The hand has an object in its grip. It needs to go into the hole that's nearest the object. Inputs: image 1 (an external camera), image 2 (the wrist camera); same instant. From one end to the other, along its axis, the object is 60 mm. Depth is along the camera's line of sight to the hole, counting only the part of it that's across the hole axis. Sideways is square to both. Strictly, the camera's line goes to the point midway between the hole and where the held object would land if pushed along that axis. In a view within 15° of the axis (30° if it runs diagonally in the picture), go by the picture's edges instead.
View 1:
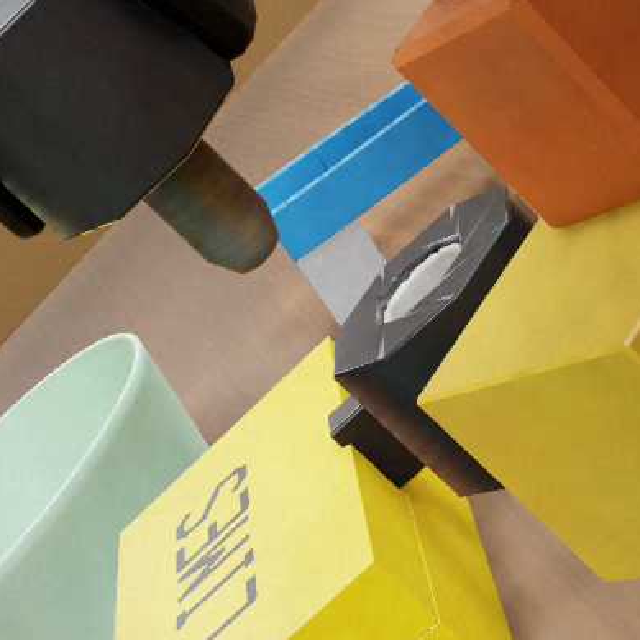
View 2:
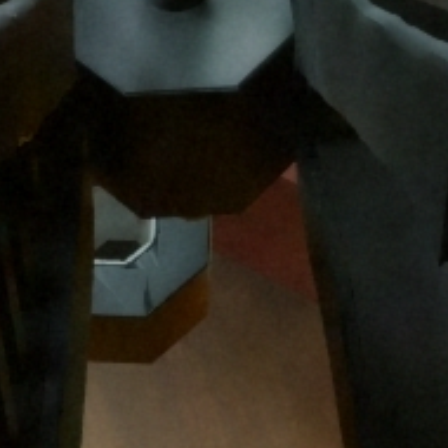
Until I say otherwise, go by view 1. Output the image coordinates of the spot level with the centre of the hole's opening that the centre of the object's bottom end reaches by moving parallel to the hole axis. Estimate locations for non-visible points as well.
(345, 336)
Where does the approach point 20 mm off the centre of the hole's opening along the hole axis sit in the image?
(247, 109)
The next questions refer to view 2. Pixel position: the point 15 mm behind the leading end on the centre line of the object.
(186, 106)
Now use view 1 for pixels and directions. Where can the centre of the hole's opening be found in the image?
(418, 280)
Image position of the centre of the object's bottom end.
(260, 254)
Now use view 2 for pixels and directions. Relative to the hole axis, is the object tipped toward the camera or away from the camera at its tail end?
Away
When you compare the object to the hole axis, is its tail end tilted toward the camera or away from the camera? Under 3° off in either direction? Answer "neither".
Away
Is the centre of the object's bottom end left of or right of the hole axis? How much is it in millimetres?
8.0 mm right
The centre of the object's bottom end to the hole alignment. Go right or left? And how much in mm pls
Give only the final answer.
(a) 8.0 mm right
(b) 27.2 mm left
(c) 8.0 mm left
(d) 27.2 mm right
c
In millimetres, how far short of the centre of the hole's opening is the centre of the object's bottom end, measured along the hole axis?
10.2 mm
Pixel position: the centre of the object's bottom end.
(194, 199)
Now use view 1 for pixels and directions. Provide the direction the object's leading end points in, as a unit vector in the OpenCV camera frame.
[0.66, 0.59, 0.46]
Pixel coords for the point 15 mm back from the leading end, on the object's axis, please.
(132, 131)
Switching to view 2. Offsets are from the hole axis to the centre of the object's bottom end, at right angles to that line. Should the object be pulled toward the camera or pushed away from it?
pushed
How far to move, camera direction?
3.1 mm away from the camera.
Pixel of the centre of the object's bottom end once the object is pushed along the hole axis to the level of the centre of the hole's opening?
(195, 241)
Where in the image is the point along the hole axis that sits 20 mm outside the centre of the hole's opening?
(94, 130)
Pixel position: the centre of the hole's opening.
(112, 221)
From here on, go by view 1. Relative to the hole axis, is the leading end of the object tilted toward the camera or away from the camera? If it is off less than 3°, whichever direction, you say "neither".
Away
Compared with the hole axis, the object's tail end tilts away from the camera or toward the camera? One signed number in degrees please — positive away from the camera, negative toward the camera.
-7
